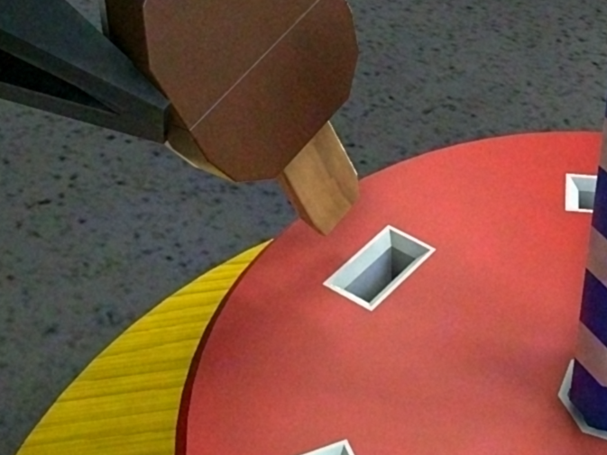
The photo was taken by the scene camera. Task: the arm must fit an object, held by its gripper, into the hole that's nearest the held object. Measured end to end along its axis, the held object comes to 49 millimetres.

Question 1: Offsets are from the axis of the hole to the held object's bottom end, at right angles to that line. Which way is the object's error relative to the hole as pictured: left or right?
Left

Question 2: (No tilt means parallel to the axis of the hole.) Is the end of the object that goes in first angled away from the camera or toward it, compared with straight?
away

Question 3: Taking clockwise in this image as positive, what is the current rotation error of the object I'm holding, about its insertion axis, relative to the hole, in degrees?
+3°

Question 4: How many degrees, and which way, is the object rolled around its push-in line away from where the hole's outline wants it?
3° clockwise.

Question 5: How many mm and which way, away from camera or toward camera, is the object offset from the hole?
3.2 mm away from the camera.

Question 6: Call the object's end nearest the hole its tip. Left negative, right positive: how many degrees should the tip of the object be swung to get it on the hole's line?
-20°

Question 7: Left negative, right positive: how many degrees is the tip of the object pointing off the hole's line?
20°

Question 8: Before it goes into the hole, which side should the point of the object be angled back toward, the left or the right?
It should be angled back toward the left.
